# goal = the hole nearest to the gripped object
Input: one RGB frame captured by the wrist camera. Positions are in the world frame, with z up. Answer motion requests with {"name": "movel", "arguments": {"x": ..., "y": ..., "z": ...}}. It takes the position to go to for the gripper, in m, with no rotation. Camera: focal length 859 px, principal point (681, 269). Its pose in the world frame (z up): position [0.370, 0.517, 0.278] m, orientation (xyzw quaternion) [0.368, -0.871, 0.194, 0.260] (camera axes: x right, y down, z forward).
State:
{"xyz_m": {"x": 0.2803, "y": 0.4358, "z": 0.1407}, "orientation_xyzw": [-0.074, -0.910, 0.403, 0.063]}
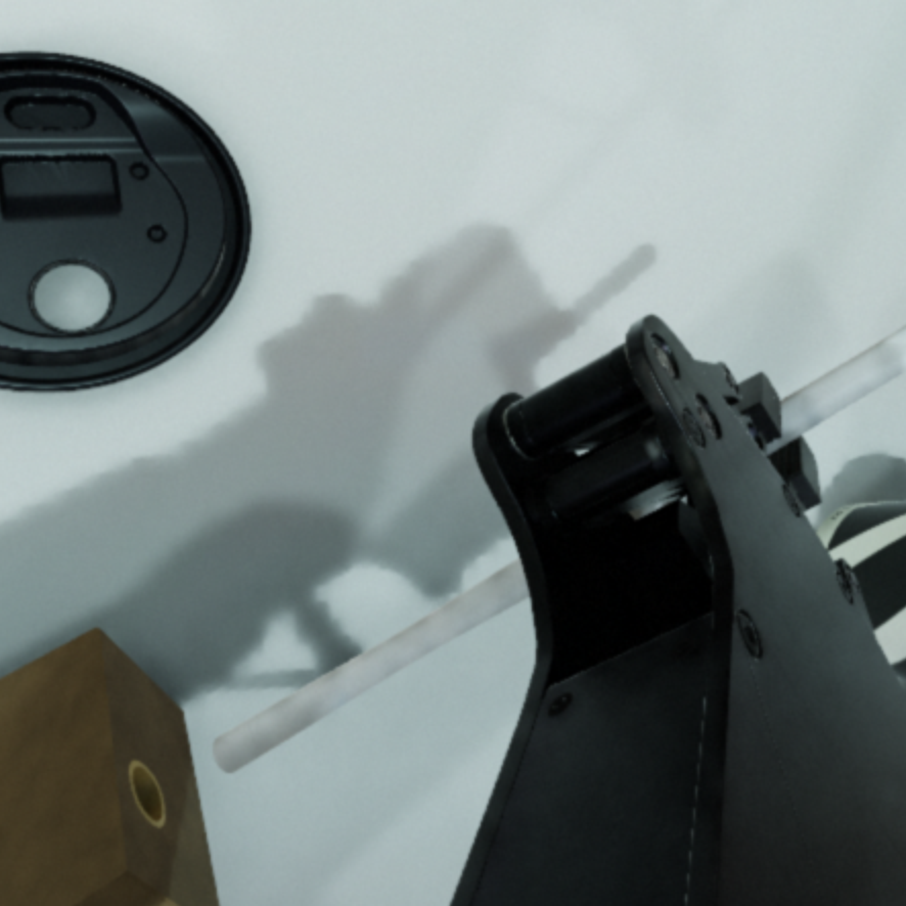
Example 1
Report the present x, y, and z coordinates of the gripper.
{"x": 0.2803, "y": 0.4358, "z": 0.1407}
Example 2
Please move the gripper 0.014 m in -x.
{"name": "movel", "arguments": {"x": 0.2663, "y": 0.4358, "z": 0.1407}}
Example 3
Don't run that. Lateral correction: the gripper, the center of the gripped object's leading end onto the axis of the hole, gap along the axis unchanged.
{"name": "movel", "arguments": {"x": 0.2814, "y": 0.4351, "z": 0.1394}}
